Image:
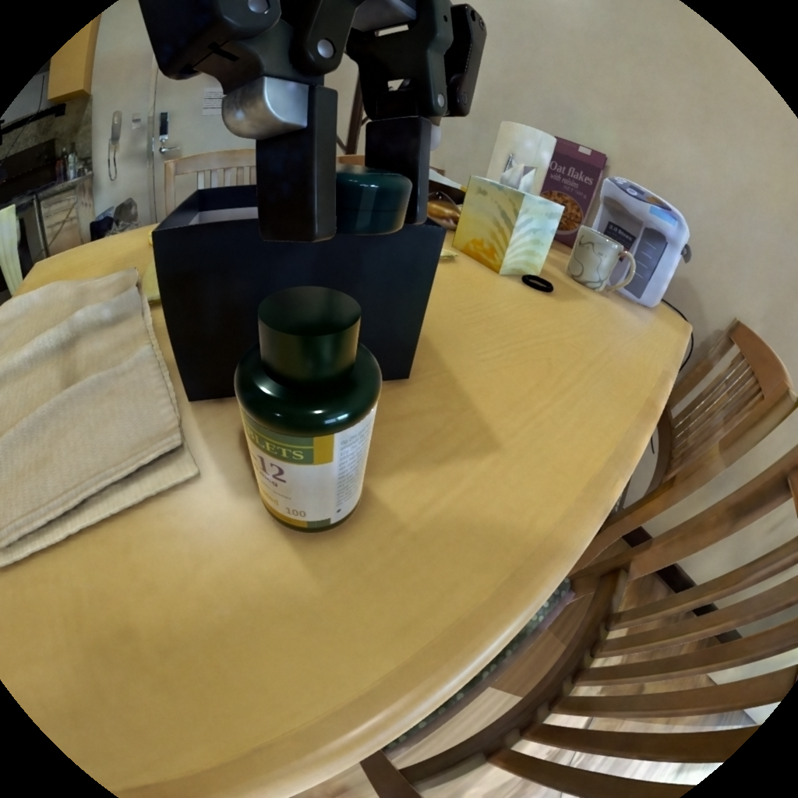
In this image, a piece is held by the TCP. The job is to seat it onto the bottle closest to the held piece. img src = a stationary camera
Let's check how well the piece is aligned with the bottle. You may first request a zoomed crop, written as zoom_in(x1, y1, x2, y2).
zoom_in(180, 120, 460, 400)
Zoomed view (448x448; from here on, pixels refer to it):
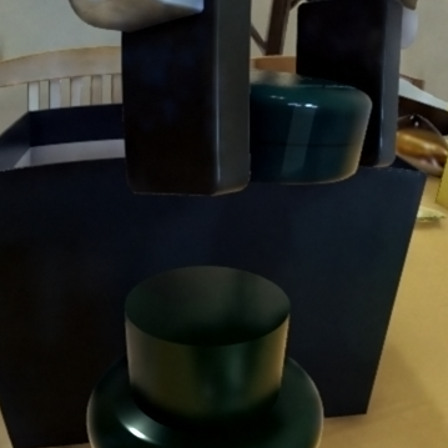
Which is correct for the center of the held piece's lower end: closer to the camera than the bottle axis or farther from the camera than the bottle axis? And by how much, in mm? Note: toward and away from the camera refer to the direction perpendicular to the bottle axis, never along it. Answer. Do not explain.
Farther, 15.5 mm
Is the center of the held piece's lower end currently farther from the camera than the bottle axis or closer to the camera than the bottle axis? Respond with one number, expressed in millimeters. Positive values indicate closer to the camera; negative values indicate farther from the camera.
-15.5
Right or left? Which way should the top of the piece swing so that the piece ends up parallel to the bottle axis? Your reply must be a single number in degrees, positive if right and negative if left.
-1
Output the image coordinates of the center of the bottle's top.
(207, 300)
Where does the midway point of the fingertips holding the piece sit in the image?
(275, 177)
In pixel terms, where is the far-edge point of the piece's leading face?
(253, 136)
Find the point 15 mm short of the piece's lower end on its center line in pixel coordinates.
(264, 80)
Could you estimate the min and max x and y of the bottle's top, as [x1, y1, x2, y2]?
[125, 265, 289, 346]
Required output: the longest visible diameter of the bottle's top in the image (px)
165 px
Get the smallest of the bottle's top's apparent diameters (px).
80 px
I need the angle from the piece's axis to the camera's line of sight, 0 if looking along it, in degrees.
77°
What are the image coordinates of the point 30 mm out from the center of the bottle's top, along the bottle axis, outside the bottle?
(218, 139)
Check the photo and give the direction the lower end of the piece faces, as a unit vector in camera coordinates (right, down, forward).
[-0.19, 0.72, 0.67]
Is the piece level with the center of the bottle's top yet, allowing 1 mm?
No
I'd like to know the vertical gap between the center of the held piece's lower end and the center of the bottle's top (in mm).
24.0 mm
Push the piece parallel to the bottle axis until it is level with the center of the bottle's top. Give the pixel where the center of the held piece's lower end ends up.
(242, 267)
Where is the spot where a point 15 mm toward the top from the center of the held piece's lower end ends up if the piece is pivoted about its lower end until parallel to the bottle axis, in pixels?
(263, 80)
